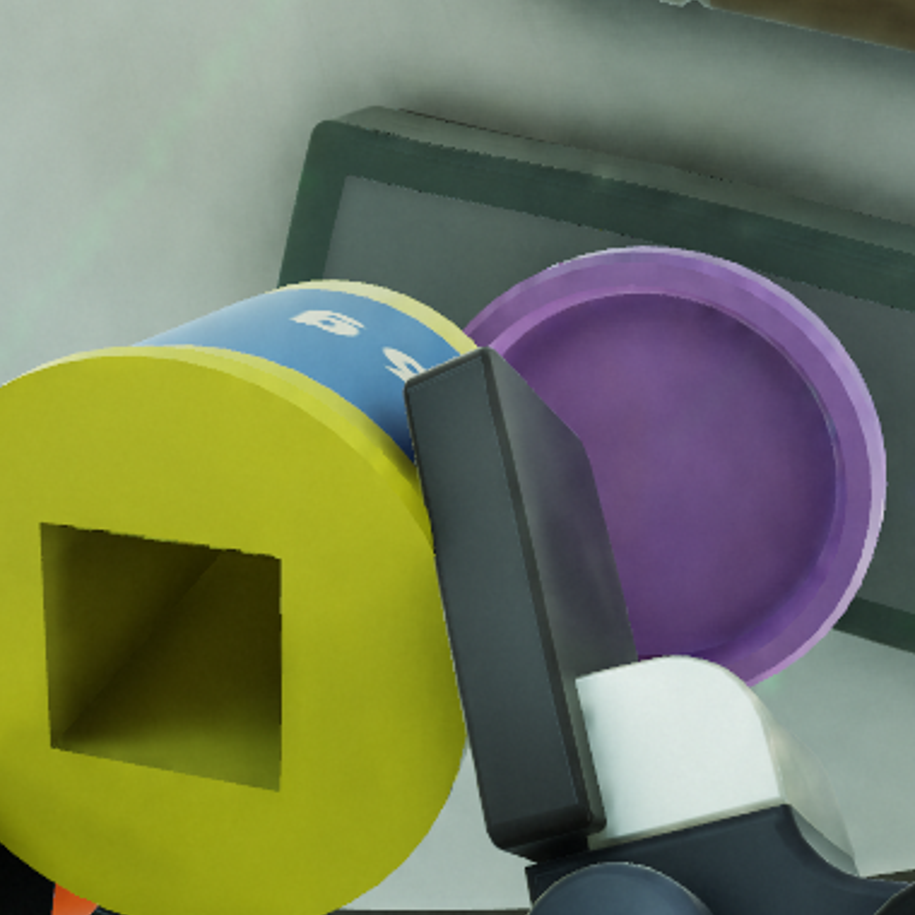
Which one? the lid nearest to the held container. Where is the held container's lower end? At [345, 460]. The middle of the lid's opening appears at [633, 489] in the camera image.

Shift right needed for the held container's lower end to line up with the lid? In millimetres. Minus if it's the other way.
24.9
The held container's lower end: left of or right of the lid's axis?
Left
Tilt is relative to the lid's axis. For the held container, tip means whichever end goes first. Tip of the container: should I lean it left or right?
Right.
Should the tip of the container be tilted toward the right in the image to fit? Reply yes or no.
yes
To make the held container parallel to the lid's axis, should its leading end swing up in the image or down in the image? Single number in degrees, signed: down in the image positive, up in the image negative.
5
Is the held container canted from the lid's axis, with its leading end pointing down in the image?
No
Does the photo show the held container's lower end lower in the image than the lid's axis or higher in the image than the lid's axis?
Higher
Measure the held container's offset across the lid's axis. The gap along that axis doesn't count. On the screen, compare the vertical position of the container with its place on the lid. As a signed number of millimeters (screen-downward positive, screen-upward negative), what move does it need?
+6.7 mm
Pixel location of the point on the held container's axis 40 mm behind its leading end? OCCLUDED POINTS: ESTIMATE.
[206, 637]
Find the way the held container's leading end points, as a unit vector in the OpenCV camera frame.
[0.32, -0.32, 0.89]
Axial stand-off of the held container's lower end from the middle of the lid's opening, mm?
23.2 mm
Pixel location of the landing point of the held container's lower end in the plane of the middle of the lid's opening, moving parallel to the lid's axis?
[416, 406]
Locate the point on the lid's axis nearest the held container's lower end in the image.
[586, 557]
